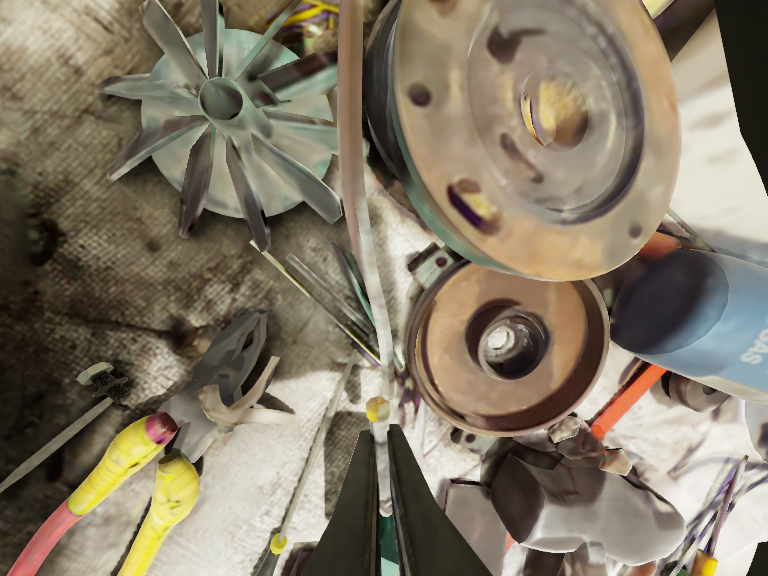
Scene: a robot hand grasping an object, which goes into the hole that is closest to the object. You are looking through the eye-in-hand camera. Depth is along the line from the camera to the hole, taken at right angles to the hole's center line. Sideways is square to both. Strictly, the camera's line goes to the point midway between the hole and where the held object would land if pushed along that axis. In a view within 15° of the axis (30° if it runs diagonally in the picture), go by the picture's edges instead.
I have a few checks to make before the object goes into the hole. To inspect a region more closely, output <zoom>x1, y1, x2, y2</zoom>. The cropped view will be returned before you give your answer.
<zoom>340, 456, 460, 576</zoom>
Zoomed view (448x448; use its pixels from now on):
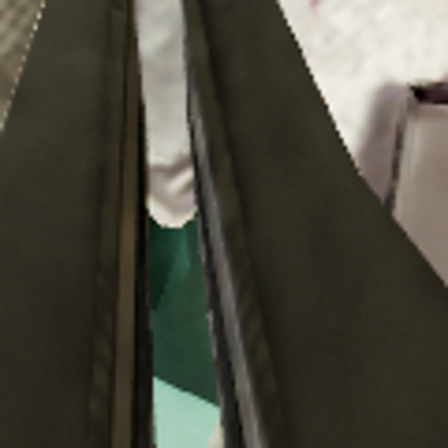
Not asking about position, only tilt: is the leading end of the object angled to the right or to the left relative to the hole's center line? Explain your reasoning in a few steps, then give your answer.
Leading end at (173,206)
20 mm back along its center line: (163,80)
If it were straight, that would be at (208,104)
The difference has a component of 52.3 px to the left
At about 10.59 px/mm, that's 52.3 / 10.59 = 4.9 mm
Its back end leans asin(4.9 / 20) = 14° that way, so its leading end points to the right
Final answer: Right
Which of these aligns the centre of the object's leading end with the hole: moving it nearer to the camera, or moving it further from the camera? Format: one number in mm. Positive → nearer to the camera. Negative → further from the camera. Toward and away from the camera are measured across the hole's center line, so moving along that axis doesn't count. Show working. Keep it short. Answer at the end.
Leading end at (173,206), hole at (141,247)
Gap along the axis ≈ 3.7 mm
Pushed straight in, it lands at (167,223)
Its miss has a component of 35.4 px further from the camera
Scale that way ≈ 11.1 px/mm
Offset = 35.4 / 11.1 = 3.2 mm
Final answer: +3.2
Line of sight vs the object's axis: 28°
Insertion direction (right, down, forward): [-0.17, 0.89, 0.43]
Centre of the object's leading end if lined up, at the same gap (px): (146,230)
